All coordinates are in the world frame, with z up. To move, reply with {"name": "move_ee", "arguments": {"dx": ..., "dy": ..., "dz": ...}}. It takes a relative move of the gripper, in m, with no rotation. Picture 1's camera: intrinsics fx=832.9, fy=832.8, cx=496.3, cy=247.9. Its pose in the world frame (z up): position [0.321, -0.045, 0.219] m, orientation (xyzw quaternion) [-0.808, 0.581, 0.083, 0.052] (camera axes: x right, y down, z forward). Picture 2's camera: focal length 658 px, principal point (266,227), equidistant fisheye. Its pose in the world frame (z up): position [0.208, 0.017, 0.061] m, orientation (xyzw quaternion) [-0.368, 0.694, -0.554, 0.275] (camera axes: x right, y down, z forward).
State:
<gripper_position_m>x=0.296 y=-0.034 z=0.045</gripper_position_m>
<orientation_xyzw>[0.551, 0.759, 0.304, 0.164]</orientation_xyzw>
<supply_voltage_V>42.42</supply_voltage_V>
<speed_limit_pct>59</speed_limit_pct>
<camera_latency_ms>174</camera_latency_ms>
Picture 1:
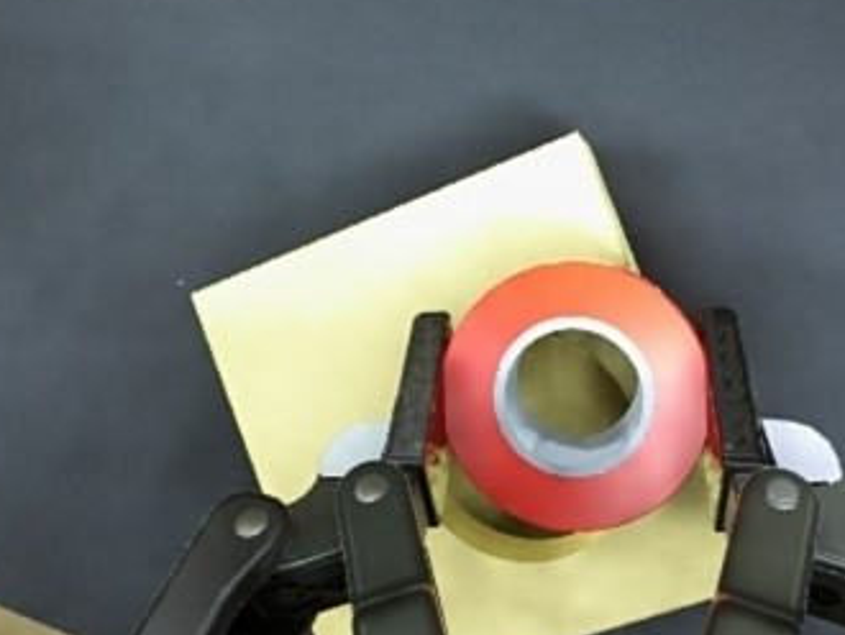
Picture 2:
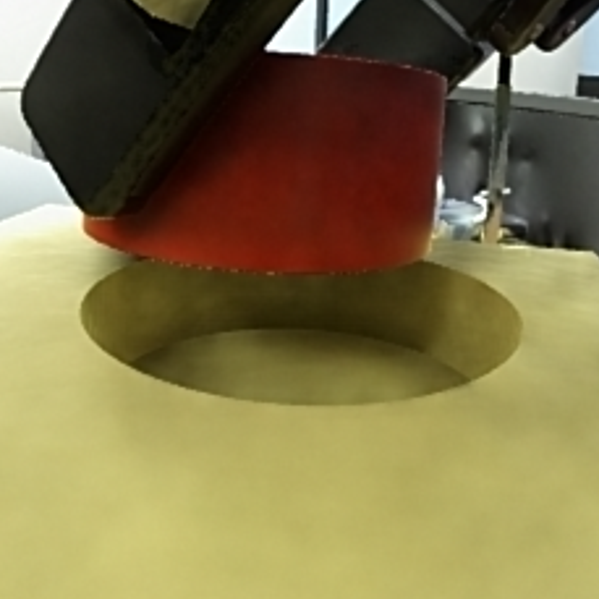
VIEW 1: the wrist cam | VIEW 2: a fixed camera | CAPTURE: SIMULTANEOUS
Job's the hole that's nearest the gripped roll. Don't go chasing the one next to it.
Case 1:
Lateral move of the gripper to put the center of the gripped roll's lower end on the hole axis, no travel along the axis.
{"name": "move_ee", "arguments": {"dx": -0.020, "dy": 0.007, "dz": 0.000}}
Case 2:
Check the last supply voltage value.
42.42 V
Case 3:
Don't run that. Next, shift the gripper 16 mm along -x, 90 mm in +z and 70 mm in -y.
{"name": "move_ee", "arguments": {"dx": -0.016, "dy": -0.070, "dz": 0.090}}
